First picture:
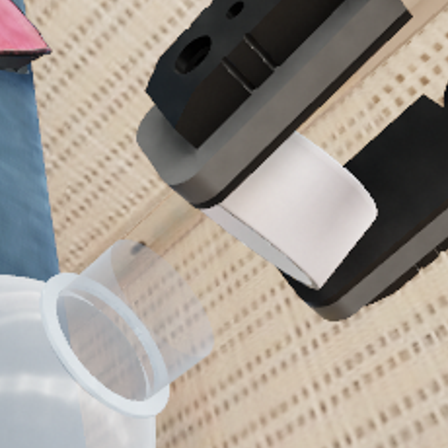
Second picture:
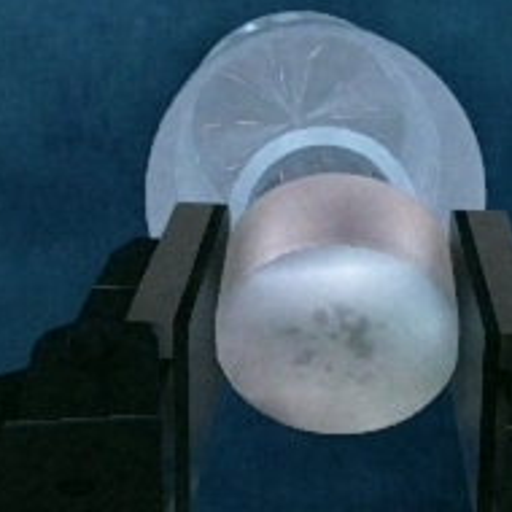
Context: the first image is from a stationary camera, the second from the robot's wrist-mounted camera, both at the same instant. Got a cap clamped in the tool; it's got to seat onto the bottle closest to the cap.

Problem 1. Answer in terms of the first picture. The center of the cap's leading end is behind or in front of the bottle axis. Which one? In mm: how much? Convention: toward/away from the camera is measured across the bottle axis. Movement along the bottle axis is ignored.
0.6 mm in front

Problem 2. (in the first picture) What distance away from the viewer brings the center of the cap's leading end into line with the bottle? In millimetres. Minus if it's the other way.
0.6

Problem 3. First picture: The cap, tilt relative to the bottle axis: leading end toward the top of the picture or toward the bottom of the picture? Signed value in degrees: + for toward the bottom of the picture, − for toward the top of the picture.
13

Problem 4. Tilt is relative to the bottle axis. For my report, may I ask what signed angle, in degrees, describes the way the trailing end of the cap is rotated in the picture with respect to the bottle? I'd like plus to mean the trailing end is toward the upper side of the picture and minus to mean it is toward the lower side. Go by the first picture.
+13°

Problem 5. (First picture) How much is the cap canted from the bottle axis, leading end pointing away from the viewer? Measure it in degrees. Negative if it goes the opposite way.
-22

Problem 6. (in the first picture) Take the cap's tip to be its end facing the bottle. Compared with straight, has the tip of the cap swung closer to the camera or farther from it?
closer
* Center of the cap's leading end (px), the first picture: (241, 233)
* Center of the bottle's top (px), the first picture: (109, 340)
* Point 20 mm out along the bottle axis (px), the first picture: (190, 274)
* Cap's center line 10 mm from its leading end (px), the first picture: (280, 183)
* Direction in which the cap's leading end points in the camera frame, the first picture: [-0.60, 0.79, 0.09]
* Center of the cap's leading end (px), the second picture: (337, 267)
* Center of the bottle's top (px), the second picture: (323, 223)
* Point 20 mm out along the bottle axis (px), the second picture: (330, 252)
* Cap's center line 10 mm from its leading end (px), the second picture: (336, 318)
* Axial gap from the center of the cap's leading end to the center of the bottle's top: 31.6 mm
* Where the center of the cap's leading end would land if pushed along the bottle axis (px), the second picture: (324, 220)
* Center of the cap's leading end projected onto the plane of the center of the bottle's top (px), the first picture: (108, 342)

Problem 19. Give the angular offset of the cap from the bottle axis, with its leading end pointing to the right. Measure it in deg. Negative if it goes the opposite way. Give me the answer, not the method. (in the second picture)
4

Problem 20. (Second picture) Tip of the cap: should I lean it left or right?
Left.
